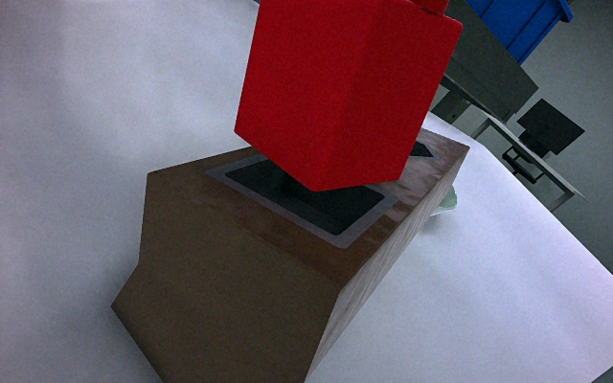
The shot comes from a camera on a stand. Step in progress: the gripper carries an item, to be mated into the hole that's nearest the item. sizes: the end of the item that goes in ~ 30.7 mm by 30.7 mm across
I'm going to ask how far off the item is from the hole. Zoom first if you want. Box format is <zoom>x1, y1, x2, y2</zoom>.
<zoom>130, 0, 450, 320</zoom>
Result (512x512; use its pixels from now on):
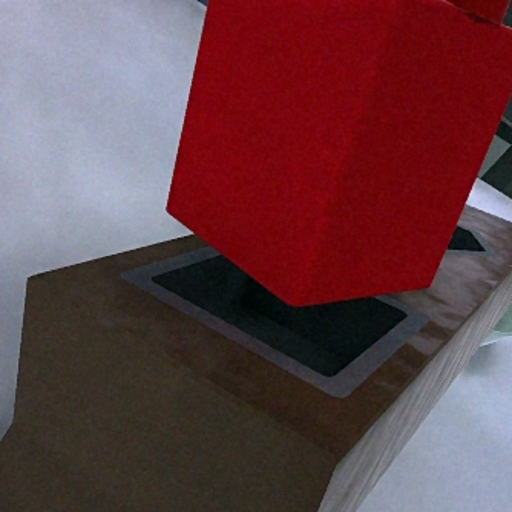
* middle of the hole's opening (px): (288, 297)
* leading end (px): (299, 249)
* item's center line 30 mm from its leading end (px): (362, 44)
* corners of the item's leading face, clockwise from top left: (161, 209), (304, 209), (433, 288), (291, 309)
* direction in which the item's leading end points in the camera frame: [-0.27, 0.87, 0.42]
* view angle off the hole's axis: 66°
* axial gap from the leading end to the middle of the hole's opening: 8.2 mm
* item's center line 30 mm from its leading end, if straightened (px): (361, 44)
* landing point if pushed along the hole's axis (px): (285, 296)
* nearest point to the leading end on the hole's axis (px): (302, 250)

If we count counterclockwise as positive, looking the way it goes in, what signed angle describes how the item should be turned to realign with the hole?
18°

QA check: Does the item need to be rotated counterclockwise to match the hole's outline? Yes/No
Yes

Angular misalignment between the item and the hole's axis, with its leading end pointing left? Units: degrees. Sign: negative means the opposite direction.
0

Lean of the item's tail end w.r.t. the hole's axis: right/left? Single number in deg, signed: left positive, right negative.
0
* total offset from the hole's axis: 0.6 mm
